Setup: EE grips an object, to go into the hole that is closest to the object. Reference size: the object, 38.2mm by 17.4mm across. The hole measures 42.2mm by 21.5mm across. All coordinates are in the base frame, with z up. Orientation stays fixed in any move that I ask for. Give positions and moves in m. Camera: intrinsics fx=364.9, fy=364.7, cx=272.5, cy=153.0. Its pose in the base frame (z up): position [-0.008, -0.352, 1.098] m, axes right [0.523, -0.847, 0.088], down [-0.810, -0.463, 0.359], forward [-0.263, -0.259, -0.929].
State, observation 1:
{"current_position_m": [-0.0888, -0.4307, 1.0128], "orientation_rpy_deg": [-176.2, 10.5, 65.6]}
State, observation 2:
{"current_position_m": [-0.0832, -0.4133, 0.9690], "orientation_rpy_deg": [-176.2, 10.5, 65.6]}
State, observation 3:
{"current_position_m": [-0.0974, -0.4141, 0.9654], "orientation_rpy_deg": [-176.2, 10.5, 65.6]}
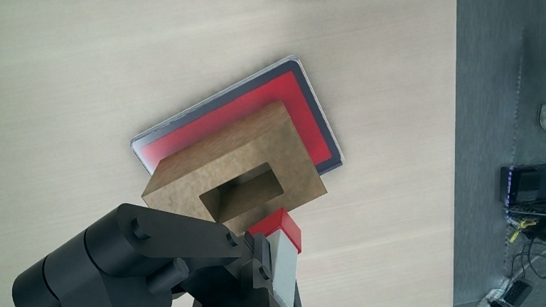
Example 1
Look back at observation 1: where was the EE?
[-0.0888, -0.4307, 1.0128]

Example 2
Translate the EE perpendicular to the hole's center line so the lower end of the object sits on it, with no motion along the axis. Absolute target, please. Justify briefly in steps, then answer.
Now at [-0.0974, -0.4141, 0.9654]
Move by [0.0115, 0.0199, 0.0000]
x: -0.0974 + 0.0115 = -0.0859
y: -0.4141 + 0.0199 = -0.3942
z: 0.9654 + 0.0000 = 0.9654
=> [-0.0859, -0.3942, 0.9654]
